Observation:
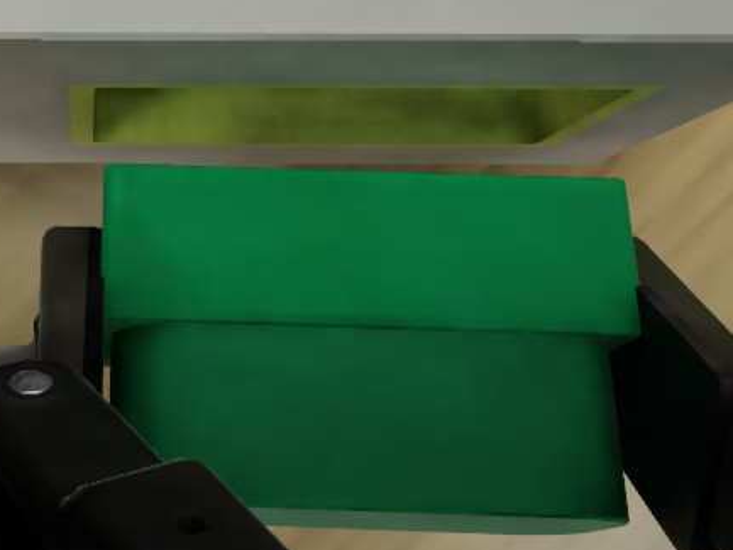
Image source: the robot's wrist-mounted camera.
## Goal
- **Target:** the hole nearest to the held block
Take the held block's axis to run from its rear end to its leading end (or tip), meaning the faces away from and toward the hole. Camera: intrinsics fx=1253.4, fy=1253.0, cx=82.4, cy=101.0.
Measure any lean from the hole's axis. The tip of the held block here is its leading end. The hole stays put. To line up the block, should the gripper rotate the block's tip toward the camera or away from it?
Rotate the tip 10° toward the camera.
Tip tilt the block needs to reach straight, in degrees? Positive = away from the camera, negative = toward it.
-10°
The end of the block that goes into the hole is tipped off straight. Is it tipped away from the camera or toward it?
away
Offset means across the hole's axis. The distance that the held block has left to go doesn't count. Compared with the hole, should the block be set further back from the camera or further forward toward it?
Further back
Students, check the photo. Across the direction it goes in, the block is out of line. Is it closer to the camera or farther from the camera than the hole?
Closer
